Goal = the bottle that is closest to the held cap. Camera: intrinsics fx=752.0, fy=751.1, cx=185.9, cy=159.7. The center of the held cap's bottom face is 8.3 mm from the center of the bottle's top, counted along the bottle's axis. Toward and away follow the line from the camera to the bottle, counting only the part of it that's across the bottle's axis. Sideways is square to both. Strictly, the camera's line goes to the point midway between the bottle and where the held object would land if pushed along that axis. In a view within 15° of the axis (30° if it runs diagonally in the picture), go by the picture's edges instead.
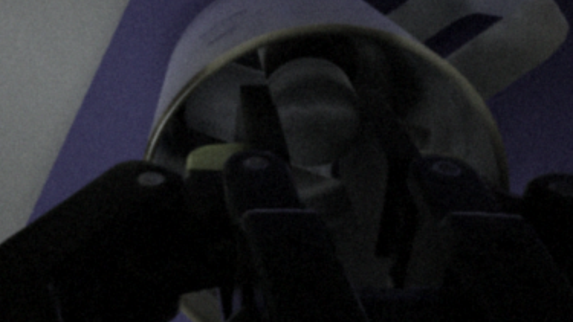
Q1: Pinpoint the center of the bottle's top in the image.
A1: [316, 72]
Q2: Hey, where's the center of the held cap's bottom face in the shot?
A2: [305, 100]
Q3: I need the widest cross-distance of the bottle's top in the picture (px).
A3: 68
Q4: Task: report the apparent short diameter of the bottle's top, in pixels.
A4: 65
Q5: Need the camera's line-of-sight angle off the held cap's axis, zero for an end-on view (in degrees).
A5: 25
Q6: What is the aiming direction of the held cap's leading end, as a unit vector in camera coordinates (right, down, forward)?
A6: [-0.01, -0.47, 0.88]
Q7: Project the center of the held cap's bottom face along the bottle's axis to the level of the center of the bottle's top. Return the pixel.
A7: [302, 91]
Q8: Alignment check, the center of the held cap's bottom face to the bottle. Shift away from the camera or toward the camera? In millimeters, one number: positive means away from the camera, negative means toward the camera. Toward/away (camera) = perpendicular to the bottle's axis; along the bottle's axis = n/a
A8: -2.7
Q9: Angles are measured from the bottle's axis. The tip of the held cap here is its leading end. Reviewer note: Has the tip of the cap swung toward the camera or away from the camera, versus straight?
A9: The tip has swung 9° toward the camera.
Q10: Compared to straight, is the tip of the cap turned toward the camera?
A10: Yes
